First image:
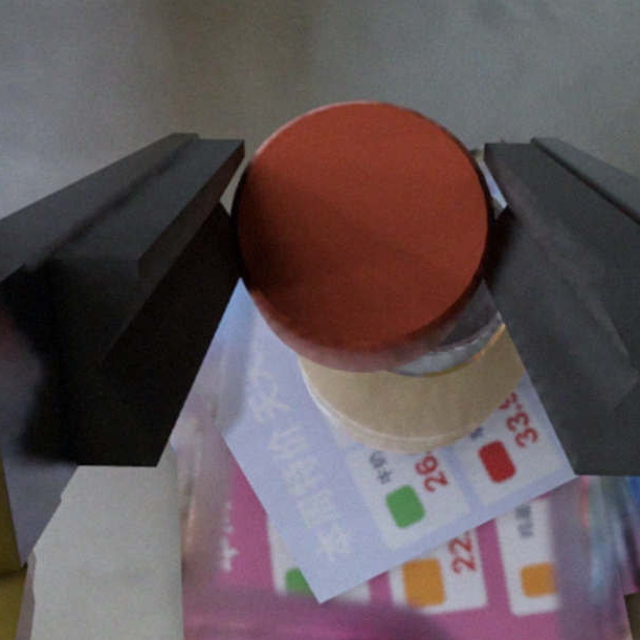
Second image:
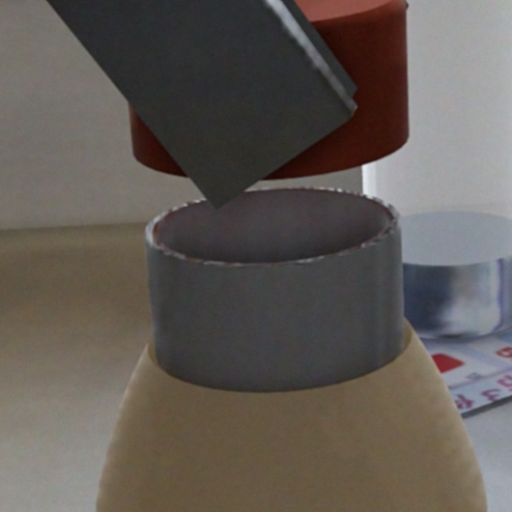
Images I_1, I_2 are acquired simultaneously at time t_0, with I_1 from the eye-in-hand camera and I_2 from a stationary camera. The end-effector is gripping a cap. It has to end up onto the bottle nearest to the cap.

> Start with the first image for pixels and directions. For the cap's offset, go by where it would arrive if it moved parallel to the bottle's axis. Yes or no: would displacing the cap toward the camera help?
No
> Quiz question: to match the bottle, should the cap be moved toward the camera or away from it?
Away from it
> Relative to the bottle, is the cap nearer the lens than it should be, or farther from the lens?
Nearer
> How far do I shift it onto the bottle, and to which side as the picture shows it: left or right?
11.5 mm to the right
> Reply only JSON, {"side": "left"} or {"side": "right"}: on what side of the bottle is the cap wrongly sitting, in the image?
{"side": "left"}
